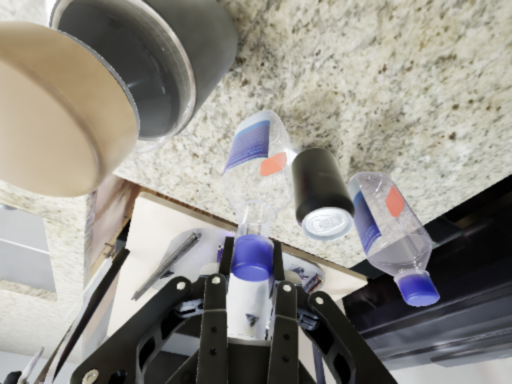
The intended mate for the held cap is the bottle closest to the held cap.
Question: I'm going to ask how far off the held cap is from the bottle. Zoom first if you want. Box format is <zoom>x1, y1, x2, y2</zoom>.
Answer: <zoom>200, 190, 300, 290</zoom>
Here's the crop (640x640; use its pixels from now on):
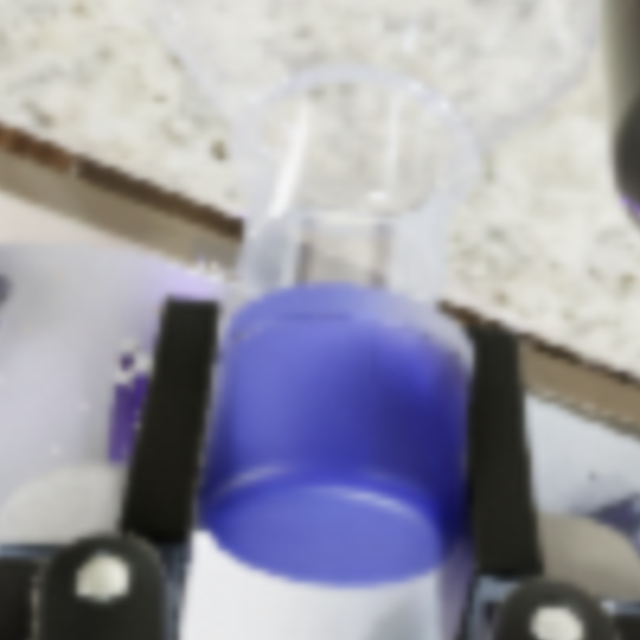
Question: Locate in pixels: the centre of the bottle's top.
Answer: [343, 273]
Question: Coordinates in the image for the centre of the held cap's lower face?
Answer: [346, 352]
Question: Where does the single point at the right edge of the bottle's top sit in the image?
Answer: [448, 282]
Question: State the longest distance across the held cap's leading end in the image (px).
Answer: 254 px
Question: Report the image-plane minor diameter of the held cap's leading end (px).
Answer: 131 px
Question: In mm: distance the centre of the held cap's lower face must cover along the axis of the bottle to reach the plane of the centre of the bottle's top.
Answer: 6 mm
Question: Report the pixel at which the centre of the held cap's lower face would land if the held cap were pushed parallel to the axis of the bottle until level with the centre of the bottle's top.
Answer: [350, 309]
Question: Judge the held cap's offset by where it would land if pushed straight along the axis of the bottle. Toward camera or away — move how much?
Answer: 7 mm toward the camera.
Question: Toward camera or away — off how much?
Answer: 7 mm away from the camera.
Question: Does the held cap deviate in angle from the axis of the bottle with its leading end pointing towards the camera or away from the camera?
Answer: towards
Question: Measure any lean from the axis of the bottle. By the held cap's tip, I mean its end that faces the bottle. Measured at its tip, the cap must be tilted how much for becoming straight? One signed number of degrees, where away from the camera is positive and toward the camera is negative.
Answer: +5°
